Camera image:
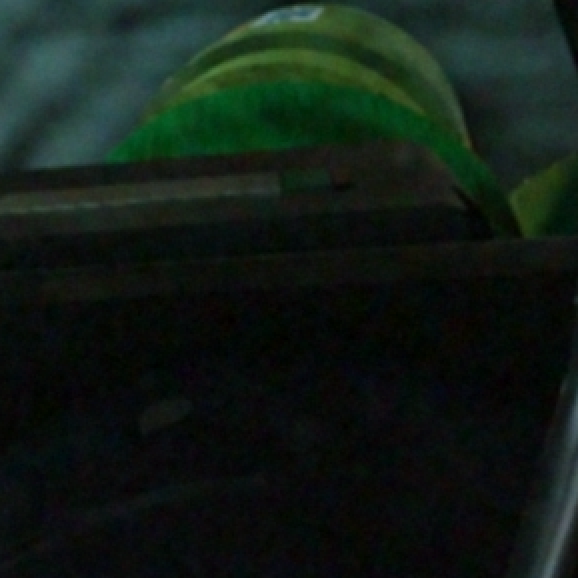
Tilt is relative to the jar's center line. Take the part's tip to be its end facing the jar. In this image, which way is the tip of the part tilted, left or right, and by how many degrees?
Left, 12 degrees
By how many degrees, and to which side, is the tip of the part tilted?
12° to the left
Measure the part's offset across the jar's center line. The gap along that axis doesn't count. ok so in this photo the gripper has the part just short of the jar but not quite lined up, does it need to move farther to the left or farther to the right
farther to the left
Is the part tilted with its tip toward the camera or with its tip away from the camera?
It's tilted 14° with its tip toward the camera.
